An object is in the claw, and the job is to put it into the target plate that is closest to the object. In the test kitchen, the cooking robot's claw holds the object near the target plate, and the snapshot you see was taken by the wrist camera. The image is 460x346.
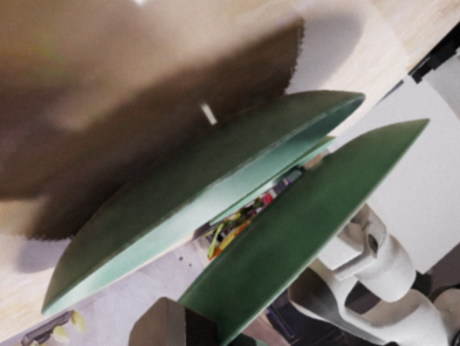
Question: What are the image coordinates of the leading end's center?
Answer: [253, 244]

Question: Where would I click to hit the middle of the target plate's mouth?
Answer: [208, 212]

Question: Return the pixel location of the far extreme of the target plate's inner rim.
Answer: [214, 216]

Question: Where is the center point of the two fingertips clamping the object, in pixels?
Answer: [199, 329]

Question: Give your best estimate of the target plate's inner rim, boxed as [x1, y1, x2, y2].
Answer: [47, 99, 361, 313]

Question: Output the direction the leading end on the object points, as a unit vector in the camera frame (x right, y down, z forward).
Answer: [-0.68, -0.67, 0.31]

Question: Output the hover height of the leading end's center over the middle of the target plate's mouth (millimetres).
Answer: 23.7

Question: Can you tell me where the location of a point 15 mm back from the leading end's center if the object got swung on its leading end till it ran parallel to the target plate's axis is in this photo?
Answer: [272, 272]

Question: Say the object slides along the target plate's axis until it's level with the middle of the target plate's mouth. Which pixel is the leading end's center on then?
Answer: [223, 200]

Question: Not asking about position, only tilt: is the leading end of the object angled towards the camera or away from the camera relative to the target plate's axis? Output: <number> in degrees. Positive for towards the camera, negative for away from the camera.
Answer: -11.0

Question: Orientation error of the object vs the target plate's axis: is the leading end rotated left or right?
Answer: Left

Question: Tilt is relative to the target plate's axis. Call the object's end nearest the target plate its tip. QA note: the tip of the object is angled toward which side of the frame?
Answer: Left
